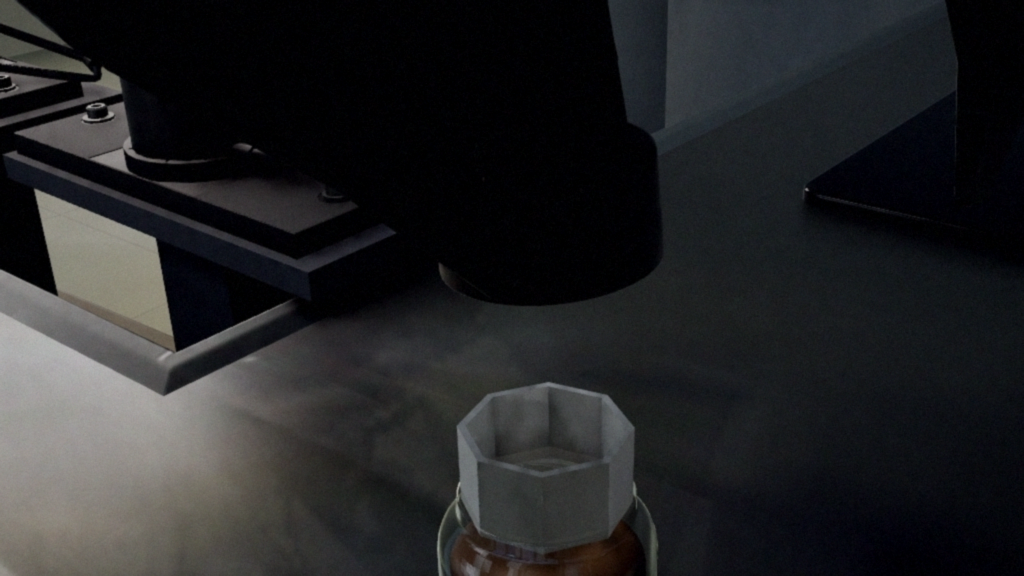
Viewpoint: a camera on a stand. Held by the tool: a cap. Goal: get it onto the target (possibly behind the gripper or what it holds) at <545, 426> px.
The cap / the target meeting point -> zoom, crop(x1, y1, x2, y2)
crop(360, 90, 830, 560)
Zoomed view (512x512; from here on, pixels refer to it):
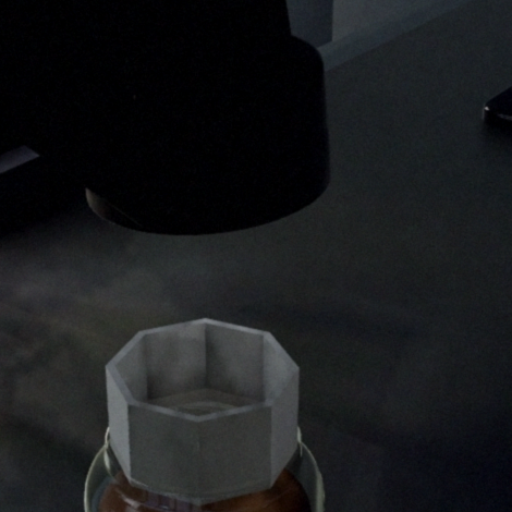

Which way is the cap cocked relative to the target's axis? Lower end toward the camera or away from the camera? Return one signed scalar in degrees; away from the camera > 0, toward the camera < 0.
-2

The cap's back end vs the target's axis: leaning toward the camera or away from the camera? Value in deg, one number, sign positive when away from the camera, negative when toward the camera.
2

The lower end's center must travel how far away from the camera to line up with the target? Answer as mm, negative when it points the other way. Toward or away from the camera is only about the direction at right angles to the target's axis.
1.4

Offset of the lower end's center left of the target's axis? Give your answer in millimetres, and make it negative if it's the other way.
-1.6

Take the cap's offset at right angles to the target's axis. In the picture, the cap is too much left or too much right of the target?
Too much right

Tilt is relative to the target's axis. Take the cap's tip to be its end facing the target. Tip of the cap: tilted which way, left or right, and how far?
4° to the right

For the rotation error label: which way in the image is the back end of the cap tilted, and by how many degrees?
Left, 4°
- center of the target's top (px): (202, 366)
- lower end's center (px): (208, 184)
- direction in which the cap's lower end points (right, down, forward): [0.10, 0.91, 0.40]
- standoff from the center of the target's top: 33.0 mm
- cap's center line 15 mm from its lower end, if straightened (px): (207, 90)
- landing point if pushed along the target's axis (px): (212, 371)
